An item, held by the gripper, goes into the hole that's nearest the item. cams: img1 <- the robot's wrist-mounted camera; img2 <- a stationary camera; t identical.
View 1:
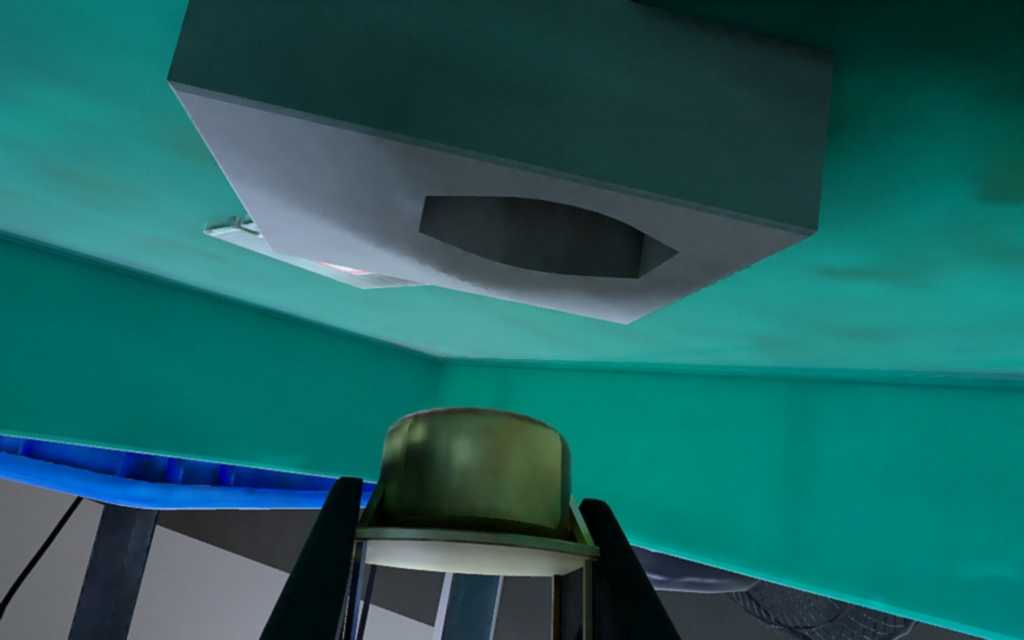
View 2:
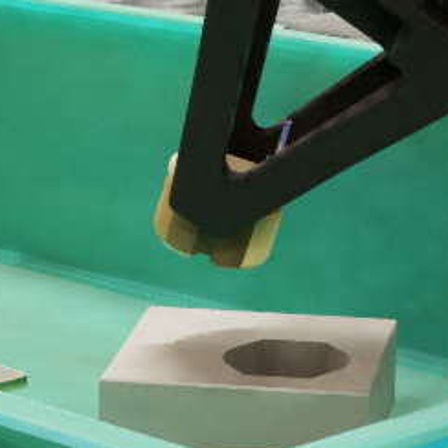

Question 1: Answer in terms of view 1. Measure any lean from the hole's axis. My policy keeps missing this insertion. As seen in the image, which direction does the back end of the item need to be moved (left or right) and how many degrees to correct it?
Left, 6 degrees
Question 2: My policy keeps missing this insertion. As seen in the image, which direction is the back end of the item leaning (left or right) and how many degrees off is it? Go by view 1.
Right, 6 degrees
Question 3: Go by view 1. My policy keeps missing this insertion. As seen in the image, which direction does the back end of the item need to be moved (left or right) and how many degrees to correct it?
Left, 6 degrees
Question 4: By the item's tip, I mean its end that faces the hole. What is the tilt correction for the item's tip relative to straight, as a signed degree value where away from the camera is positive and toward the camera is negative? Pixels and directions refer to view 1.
-16°
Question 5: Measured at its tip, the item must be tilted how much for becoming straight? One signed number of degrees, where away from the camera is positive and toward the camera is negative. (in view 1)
-16°
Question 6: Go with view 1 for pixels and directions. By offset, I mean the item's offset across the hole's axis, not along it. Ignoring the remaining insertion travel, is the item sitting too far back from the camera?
Yes.
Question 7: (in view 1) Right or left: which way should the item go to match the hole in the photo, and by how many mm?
Right, 4.1 mm
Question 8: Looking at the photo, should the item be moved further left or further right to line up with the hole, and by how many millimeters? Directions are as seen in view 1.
Further right, 4.1 mm
